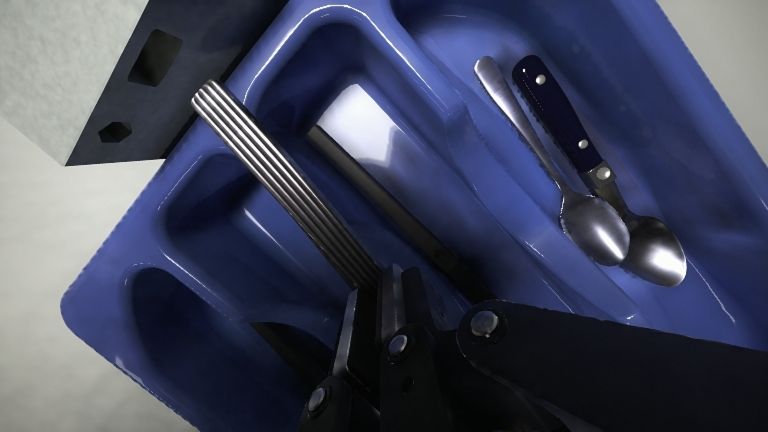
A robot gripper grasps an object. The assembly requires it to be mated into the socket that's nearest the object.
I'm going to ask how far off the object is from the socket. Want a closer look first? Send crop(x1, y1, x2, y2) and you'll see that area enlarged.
crop(90, 0, 370, 280)
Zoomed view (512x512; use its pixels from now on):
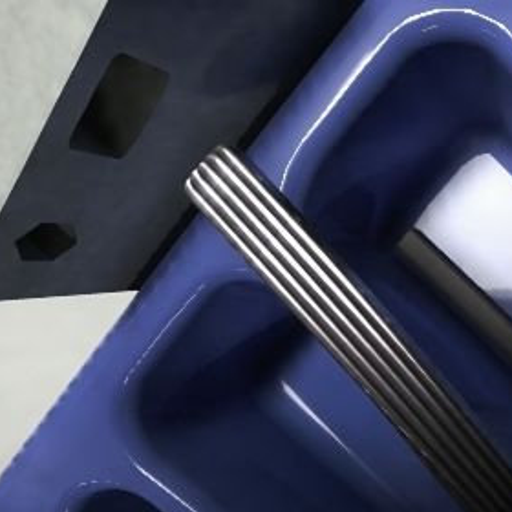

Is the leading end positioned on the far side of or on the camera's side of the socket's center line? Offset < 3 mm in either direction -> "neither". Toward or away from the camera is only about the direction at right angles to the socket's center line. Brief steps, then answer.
Leading end at [209, 166], socket at [121, 110]
Gap along the axis ≈ 15.0 mm
Pushed straight in, it lands at [136, 97]
Its miss has a component of 0.4 px towards the camera
Scale that way ≈ 5.49 px/mm
Offset = 0.4 / 5.49 = 0.1 mm
Answer: neither

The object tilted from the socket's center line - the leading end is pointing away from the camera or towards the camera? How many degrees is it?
5° towards

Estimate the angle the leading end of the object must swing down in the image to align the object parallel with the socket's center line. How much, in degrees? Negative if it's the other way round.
5

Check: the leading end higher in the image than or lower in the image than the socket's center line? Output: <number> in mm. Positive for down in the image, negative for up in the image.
-3.2

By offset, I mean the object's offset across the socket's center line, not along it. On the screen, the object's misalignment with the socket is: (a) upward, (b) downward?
(a) upward

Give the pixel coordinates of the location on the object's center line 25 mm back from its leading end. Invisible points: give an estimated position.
[315, 284]

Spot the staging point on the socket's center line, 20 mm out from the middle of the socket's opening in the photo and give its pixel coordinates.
[218, 201]

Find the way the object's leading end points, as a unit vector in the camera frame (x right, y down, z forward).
[-0.62, -0.76, -0.20]
